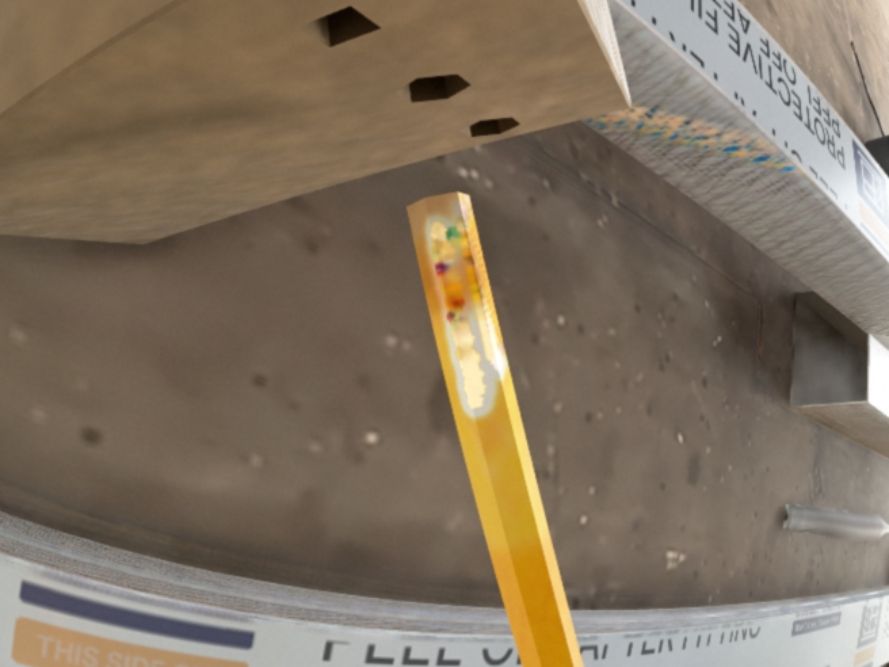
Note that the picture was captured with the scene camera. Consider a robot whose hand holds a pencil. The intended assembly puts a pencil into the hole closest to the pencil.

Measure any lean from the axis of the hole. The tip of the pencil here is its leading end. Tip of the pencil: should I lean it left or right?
Right.
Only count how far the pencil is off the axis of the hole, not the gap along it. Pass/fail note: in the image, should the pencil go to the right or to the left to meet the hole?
To the right
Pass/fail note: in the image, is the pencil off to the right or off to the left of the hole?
Off to the left
